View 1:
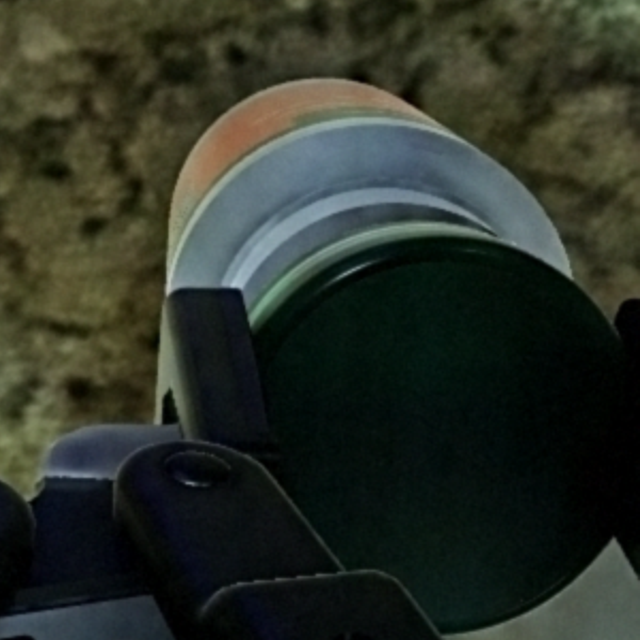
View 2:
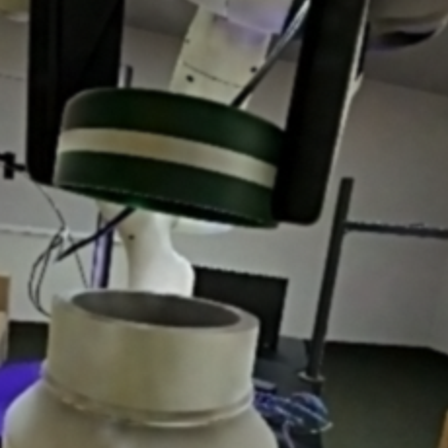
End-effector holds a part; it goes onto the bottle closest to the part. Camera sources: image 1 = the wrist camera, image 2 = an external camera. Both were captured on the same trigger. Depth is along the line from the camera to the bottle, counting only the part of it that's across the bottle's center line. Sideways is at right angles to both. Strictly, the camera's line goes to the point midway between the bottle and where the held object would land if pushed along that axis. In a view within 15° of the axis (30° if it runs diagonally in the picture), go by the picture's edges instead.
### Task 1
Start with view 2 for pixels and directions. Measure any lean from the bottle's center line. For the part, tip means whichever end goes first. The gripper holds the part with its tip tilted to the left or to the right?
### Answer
The tip is tilted to the left.
